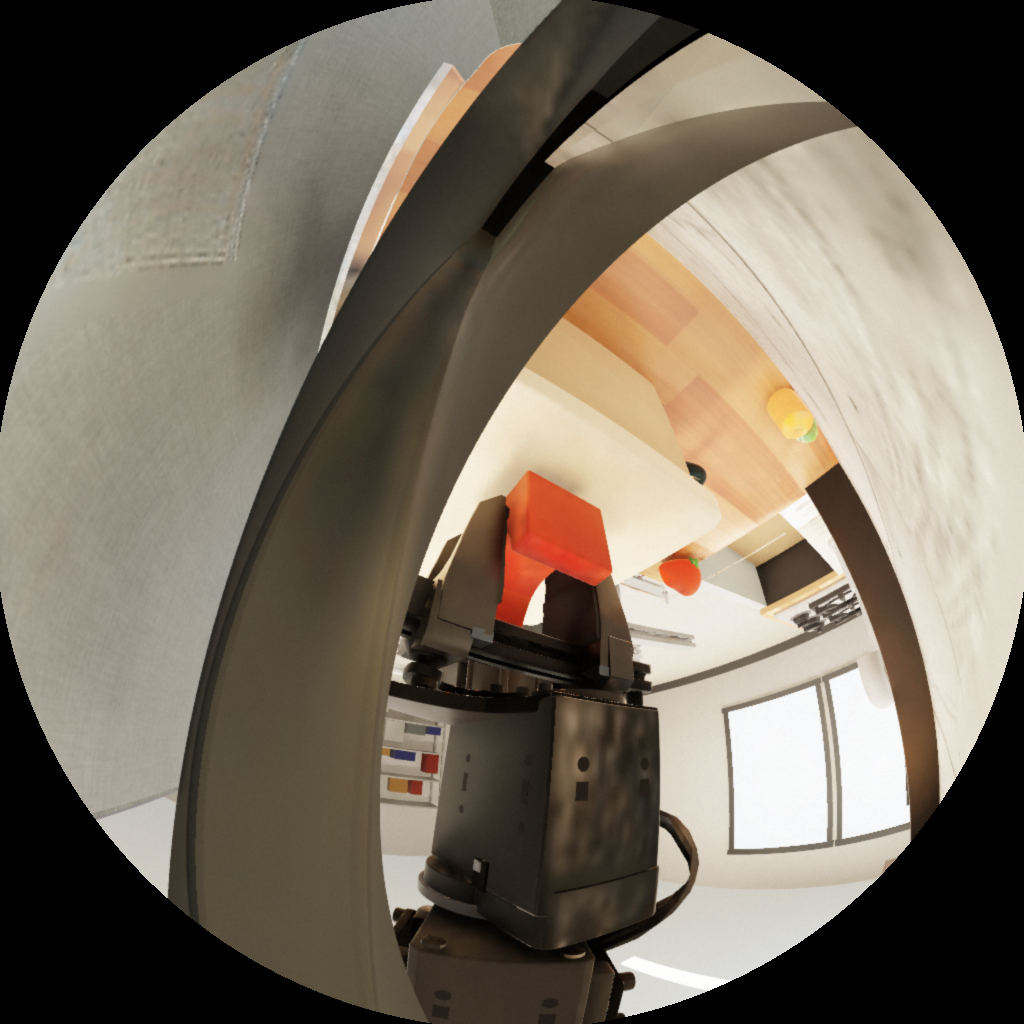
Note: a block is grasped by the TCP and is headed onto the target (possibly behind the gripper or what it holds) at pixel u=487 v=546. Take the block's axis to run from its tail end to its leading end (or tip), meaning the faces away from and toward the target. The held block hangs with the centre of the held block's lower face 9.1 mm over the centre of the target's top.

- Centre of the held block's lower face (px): [517, 541]
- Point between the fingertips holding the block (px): [531, 537]
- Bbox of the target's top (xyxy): [305, 305, 733, 627]
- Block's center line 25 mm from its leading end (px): [515, 597]
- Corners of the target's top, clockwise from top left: [363, 305], [733, 519], [533, 627], [305, 559]
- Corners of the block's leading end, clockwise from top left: [528, 467], [601, 508], [509, 592], [447, 568]
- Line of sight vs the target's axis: 58°
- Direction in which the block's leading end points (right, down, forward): [0.04, -0.67, 0.74]
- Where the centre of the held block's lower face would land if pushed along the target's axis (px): [517, 521]
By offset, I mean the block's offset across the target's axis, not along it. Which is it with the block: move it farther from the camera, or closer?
Move it farther from the camera, 19 mm.
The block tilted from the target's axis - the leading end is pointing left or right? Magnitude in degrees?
Right, 1°
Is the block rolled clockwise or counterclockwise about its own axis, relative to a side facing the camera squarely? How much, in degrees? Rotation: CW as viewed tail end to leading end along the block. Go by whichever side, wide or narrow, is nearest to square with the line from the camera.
Clockwise, 31°
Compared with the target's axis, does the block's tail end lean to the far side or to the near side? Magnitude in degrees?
Near side, 10°
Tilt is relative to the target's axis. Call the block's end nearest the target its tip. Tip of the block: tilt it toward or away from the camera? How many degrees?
Toward, 10°
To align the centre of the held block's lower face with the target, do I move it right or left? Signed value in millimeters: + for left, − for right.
+12
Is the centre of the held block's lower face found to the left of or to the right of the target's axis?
Right
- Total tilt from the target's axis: 10°
